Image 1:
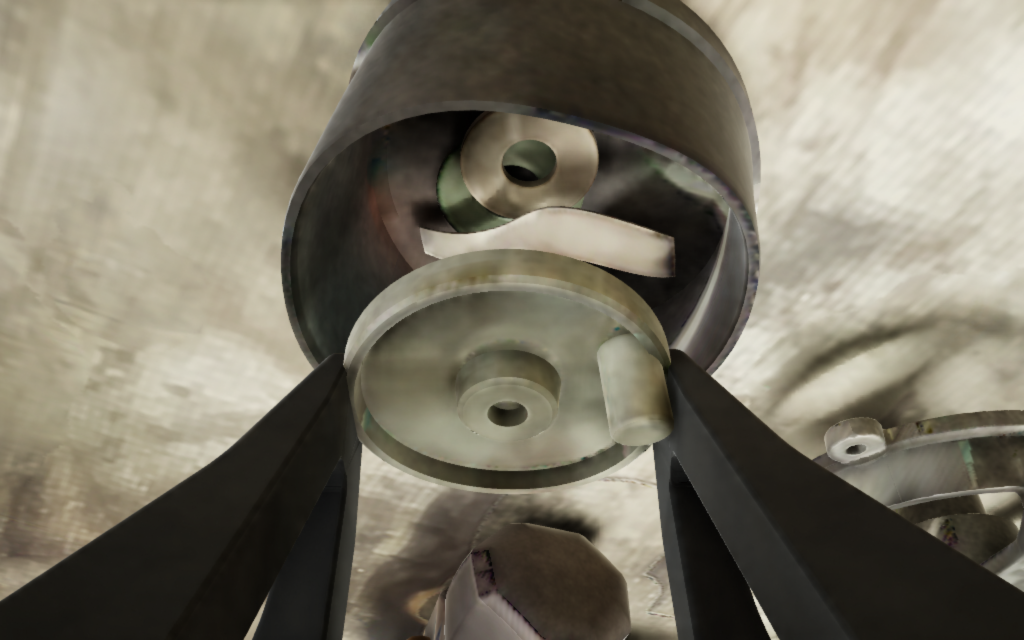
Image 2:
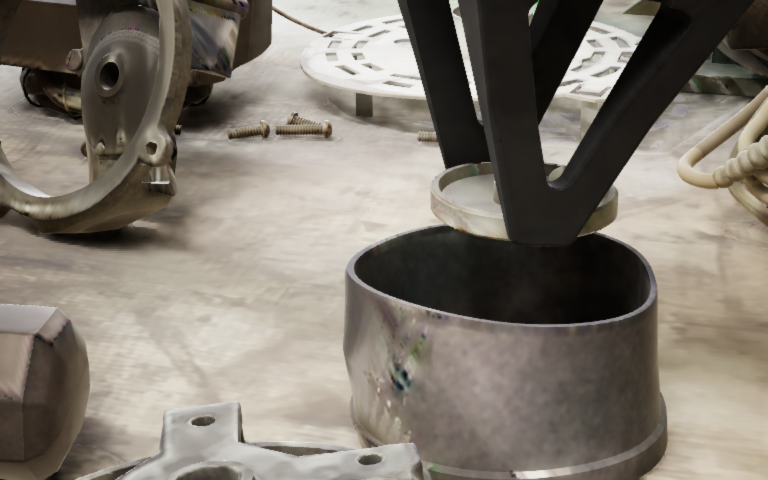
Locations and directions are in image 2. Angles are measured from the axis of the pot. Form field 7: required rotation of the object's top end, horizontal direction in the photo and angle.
Right, 2°
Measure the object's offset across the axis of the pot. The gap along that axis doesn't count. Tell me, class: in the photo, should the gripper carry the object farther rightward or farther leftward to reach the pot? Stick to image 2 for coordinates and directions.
It should carry it farther leftward.
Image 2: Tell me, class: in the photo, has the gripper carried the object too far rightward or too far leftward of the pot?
It has carried it too far rightward.
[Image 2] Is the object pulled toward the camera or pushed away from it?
pushed
